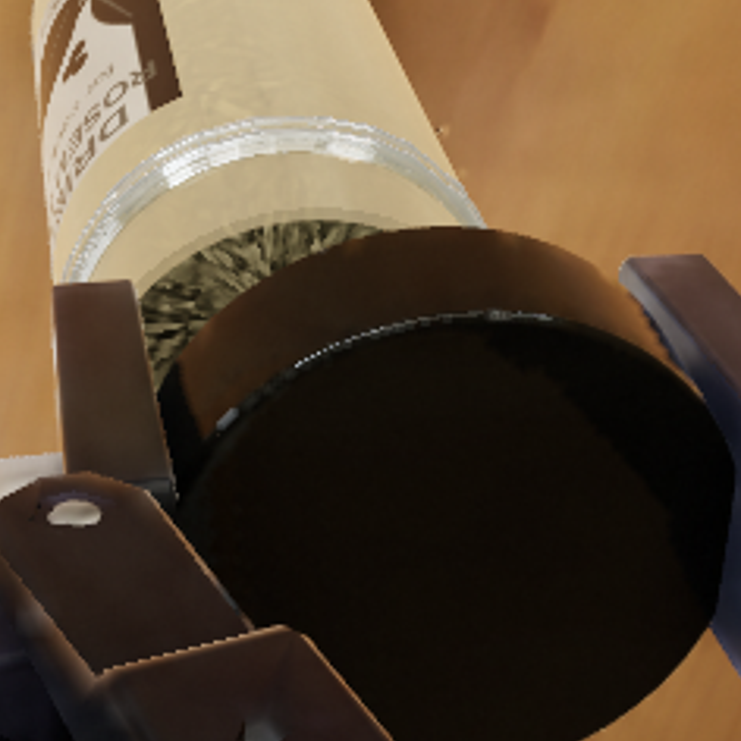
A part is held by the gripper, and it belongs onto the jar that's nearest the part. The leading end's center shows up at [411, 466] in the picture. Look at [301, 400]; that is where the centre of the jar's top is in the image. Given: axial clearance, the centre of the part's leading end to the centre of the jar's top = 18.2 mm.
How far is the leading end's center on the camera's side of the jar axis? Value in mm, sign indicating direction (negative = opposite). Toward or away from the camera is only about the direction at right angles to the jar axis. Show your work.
Leading end at [411, 466], jar at [301, 400]
Gap along the axis ≈ 18.2 mm
Pushed straight on, it lands at [367, 343]
Its miss has a component of 35.3 px closer to the camera
Scale that way ≈ 9.31 px/mm
Offset = 35.3 / 9.31 = 3.8 mm
Final answer: 3.8
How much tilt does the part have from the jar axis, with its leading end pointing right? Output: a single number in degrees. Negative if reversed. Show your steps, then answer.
Leading end at [411, 466]
10 mm back along its center line: [441, 546]
If it were straight, that would be at [438, 545]
The difference has a component of 2.1 px right
At about 13.32 px/mm, that's 2.1 / 13.32 = 0.2 mm
Its tail end leans asin(0.2 / 10) = 1° that way, so its leading end points left
Final answer: -1
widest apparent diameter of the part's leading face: 561 px
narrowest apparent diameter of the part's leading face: 442 px
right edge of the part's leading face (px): [683, 383]
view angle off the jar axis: 35 degrees
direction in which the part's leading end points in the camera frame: [-0.06, -0.44, 0.89]
